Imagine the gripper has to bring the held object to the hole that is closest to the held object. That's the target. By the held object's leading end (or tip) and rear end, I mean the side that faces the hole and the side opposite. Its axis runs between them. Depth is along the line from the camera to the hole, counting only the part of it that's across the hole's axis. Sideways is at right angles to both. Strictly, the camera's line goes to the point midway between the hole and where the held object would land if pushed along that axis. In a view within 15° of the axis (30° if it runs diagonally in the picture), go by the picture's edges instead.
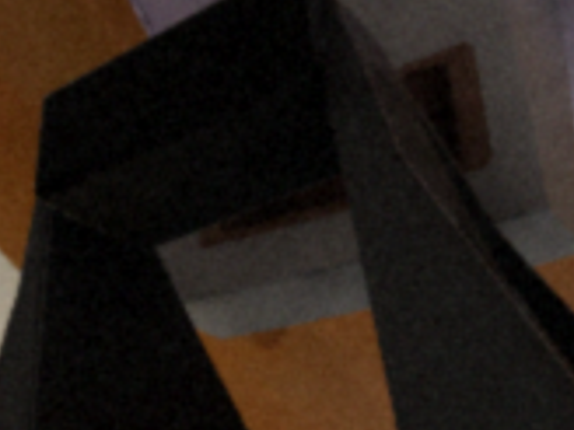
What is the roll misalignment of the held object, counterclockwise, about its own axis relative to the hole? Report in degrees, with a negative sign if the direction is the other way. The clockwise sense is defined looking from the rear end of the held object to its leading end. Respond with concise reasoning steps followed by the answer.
Across its leading end, its midline runs from [143, 205] to [394, 95]
Matched to the hole, that would run from [143, 193] to [396, 108]
So it's rolled about 5° counterclockwise
Final answer: 5

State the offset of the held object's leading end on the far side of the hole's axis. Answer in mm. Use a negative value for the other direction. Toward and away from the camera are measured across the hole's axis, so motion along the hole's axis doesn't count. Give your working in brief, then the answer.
Leading end at [258, 156], hole at [330, 151]
Gap along the axis ≈ 25.9 mm
Pushed straight in, it lands at [339, 211]
Its miss has a component of 43.0 px towards the camera
Scale that way ≈ 4.09 px/mm
Offset = 43.0 / 4.09 = 10.5 mm
Final answer: -10.5
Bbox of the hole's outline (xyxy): [219, 59, 462, 234]
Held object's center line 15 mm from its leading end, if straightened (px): [201, 116]
